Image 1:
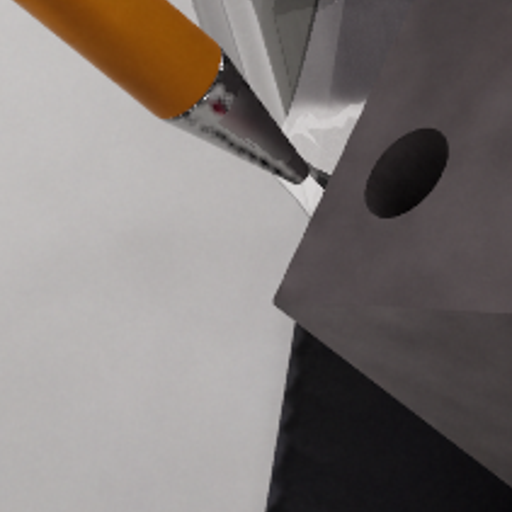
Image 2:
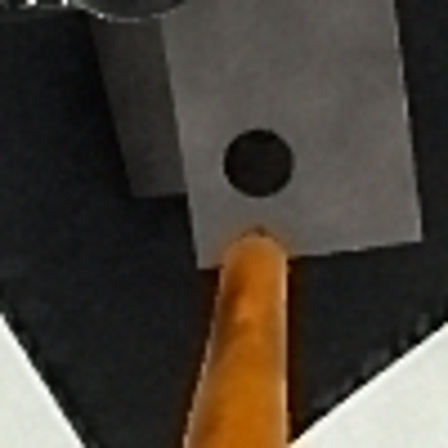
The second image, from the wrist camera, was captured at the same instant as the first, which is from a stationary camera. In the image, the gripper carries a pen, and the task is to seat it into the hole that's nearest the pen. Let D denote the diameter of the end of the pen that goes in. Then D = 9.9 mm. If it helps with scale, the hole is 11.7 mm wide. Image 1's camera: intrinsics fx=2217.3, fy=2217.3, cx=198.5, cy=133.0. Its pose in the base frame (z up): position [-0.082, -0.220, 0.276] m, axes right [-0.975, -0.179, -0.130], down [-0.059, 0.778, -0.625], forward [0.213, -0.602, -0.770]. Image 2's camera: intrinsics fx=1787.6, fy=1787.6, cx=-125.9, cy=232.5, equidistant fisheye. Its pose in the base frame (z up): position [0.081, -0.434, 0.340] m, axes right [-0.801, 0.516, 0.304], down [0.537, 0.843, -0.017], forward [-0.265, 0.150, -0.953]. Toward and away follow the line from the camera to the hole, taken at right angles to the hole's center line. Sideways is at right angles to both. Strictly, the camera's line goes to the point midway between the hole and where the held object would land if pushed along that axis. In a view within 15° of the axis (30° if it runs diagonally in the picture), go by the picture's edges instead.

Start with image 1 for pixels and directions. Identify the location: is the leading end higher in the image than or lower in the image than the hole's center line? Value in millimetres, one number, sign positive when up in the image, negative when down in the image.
-7

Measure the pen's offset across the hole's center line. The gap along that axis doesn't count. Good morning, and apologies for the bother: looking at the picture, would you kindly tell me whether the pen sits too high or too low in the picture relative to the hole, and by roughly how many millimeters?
Too low, by 7 mm

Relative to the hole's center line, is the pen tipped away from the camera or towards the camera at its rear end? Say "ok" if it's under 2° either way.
ok

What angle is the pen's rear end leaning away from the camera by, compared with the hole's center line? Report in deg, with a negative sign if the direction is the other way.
1
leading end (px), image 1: (302,176)
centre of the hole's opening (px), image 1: (406,172)
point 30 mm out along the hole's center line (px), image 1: (223,17)
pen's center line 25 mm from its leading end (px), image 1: (140,42)
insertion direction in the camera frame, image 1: [0.67, 0.54, 0.50]
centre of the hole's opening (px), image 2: (258,163)
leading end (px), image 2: (258,230)
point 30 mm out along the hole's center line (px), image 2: (255,216)
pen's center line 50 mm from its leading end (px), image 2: (249,339)
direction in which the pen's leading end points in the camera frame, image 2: [0.23, -0.29, 0.93]
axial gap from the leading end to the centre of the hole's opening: 12 mm
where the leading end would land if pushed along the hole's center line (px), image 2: (259,209)
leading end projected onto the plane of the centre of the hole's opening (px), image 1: (372,233)

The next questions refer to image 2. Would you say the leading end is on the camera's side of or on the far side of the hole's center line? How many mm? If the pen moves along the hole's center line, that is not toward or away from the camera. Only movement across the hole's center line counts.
far side, 8 mm

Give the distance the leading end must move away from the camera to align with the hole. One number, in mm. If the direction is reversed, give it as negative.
-8
